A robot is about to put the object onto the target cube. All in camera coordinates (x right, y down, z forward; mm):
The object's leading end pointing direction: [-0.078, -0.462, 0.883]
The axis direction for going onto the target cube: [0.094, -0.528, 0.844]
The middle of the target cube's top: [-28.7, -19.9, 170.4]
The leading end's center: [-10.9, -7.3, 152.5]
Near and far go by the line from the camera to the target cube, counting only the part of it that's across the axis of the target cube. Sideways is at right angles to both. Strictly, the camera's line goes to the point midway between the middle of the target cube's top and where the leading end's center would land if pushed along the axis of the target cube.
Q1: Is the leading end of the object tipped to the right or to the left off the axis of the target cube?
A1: left
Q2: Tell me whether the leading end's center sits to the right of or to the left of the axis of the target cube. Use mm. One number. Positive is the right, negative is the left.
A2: +19
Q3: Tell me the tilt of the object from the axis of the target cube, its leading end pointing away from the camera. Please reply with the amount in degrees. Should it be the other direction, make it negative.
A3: +8
